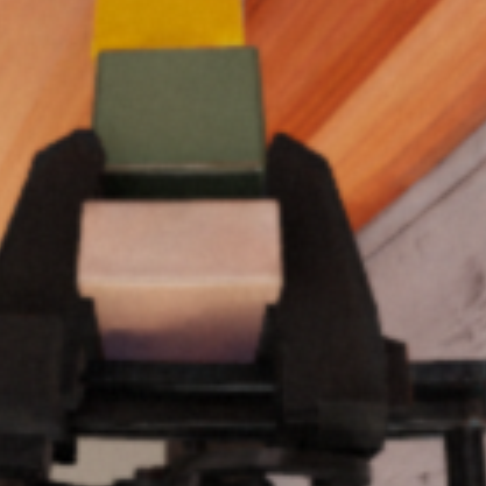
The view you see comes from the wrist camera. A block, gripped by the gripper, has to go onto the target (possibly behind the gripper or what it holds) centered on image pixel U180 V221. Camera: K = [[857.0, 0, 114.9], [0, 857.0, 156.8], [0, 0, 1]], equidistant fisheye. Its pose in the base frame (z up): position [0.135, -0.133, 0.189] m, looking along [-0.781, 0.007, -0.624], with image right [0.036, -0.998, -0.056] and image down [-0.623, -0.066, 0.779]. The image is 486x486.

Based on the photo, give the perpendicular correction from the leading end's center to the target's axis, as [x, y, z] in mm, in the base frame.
[-4.7, -0.1, 0.0]
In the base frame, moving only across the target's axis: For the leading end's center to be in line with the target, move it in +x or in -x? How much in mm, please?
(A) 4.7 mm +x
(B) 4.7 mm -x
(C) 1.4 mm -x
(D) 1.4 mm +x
B
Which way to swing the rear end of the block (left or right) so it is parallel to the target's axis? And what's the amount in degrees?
0°
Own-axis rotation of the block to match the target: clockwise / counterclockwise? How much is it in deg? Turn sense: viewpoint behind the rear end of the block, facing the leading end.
Counterclockwise, 1°
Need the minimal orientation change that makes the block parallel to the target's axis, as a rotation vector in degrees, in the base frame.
[0, 1, 0]
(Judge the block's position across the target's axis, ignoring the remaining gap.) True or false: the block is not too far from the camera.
True
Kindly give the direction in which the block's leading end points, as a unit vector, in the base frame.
[0.02, 0.00, -1.00]
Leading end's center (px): (182, 248)
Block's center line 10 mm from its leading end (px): (181, 301)
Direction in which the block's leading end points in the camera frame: [0.06, -0.79, 0.60]
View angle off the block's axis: 59°
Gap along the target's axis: 8.5 mm
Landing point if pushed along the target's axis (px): (182, 206)
